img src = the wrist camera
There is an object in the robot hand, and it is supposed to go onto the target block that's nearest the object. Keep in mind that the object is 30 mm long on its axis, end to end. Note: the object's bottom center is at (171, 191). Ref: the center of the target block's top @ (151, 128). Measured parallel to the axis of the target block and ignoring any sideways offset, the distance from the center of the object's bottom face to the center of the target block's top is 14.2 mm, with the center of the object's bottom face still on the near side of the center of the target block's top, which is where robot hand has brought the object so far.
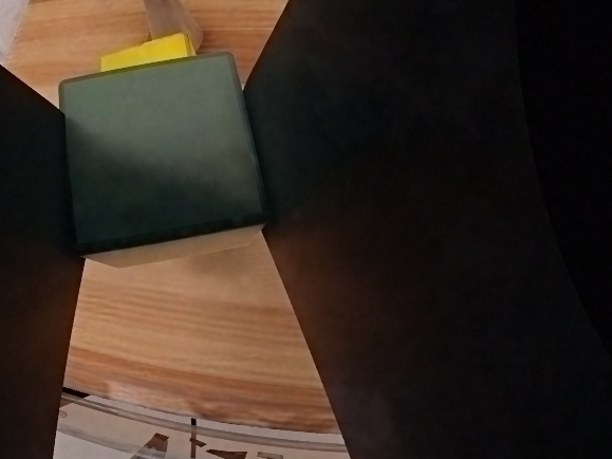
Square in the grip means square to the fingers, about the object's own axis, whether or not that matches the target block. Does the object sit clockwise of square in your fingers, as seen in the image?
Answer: No

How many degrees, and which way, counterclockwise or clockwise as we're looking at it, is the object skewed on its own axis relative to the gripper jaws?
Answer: 2 degrees counterclockwise

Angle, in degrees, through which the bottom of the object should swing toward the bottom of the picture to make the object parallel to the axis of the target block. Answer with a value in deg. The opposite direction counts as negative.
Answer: 1

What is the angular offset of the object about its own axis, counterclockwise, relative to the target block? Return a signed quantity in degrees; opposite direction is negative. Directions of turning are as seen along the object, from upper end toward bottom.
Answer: 0

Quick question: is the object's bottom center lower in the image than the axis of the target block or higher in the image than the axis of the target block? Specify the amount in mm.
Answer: 22.1 mm lower

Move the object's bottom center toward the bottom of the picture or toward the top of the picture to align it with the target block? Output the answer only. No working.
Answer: up

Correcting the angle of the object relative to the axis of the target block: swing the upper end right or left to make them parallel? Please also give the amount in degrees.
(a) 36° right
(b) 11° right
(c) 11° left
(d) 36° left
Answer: c
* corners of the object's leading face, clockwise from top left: (98, 141), (224, 119), (251, 245), (114, 269)
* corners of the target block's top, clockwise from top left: (97, 55), (186, 29), (224, 224), (113, 246)
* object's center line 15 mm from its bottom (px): (165, 171)
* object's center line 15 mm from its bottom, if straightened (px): (149, 170)
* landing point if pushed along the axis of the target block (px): (186, 206)
